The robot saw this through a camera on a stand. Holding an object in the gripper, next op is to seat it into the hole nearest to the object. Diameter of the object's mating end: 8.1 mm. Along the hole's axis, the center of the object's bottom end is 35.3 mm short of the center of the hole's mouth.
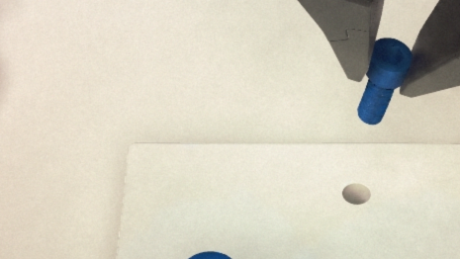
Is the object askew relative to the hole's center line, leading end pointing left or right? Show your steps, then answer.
Leading end at (369, 114)
20 mm back along its center line: (385, 72)
If it were straight, that would be at (374, 63)
The difference has a component of 11.3 px right
At about 3.53 px/mm, that's 11.3 / 3.53 = 3.2 mm
Its rear end leans asin(3.2 / 20) = 9° that way, so its leading end points left
Answer: left

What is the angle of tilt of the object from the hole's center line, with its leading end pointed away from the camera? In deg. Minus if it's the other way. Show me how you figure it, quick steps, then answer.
If it were straight, the object would be seen about 46° from end-on
It's seen about 39° from end-on
Its rear end leans 46 - 39 = 7° toward the camera, so its leading end points away from the camera
Answer: 7

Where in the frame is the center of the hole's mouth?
(356, 193)

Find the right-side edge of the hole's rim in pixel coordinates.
(370, 194)

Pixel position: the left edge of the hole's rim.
(342, 192)

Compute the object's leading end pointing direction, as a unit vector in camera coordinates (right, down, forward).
[-0.18, 0.52, 0.83]

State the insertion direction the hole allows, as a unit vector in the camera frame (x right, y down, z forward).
[-0.04, 0.65, 0.76]

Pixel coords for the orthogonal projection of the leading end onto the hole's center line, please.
(363, 115)

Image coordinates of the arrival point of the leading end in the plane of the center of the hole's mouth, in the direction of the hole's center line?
(362, 192)
